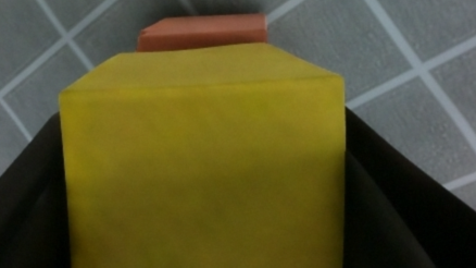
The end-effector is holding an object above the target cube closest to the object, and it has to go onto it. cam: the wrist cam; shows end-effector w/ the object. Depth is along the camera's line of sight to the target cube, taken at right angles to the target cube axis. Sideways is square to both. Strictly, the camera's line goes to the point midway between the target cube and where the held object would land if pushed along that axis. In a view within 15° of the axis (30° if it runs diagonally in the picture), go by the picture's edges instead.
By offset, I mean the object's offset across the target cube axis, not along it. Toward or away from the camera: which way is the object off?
Away from the camera
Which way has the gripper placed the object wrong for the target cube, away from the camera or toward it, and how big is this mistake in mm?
Away from the camera, 1.7 mm.
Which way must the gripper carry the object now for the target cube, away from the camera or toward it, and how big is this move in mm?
Toward the camera, 1.7 mm.
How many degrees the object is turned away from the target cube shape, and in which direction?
2° clockwise
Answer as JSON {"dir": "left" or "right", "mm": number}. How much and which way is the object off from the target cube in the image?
{"dir": "right", "mm": 1.3}
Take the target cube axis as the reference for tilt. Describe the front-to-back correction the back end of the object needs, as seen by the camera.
Leaning away from the camera
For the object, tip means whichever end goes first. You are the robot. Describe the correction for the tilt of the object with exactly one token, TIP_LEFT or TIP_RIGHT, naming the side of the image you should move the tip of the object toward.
TIP_RIGHT
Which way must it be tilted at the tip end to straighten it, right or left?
right
